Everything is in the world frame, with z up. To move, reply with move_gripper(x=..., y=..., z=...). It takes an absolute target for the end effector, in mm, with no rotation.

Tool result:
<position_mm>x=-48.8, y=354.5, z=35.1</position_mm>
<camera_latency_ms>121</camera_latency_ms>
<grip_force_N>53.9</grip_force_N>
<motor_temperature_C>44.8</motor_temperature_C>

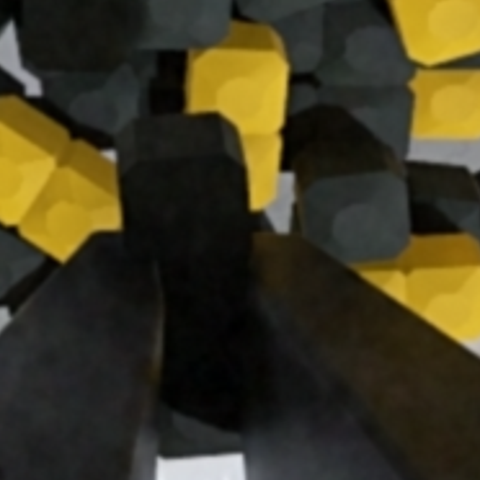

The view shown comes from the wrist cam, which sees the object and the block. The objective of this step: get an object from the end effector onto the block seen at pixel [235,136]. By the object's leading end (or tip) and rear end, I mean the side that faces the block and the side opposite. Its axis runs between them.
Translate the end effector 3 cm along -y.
move_gripper(x=-48.8, y=324.5, z=35.1)

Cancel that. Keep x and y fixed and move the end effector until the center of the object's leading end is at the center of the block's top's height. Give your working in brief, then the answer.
Now at x=-48.8, y=354.5, z=35.1
Move by x=0.0, y=0.0, z=-16.9
x: -48.8 + 0.0 = -48.8
y: 354.5 + 0.0 = 354.5
z: 35.1 - 16.9 = 18.2
=> move_gripper(x=-48.8, y=354.5, z=18.2)
